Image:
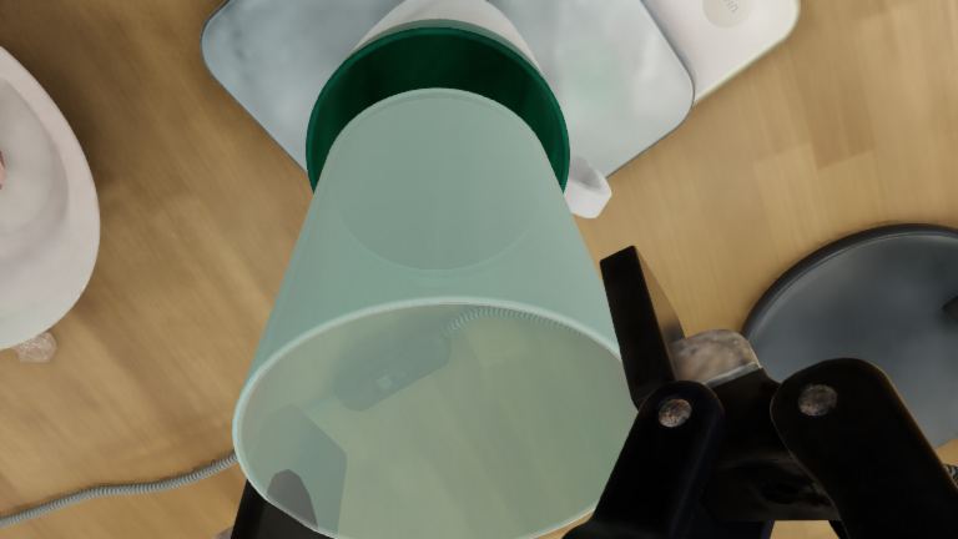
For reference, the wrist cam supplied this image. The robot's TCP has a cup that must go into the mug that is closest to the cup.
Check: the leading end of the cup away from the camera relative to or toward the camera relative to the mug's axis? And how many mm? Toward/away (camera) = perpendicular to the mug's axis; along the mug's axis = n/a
0 mm

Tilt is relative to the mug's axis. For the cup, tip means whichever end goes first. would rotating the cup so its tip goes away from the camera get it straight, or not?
yes

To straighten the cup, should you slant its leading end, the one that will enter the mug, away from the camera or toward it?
away

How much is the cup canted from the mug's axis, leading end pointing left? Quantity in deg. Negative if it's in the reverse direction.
+4

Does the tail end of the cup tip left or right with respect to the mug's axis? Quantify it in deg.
Right, 4°
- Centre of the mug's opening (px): [438, 163]
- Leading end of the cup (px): [437, 186]
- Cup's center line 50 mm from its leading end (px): [442, 322]
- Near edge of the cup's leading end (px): [449, 85]
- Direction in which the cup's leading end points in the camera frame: [-0.06, -0.67, 0.74]
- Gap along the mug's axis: 17 mm
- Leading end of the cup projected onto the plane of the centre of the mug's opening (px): [439, 163]
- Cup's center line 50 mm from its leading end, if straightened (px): [429, 278]
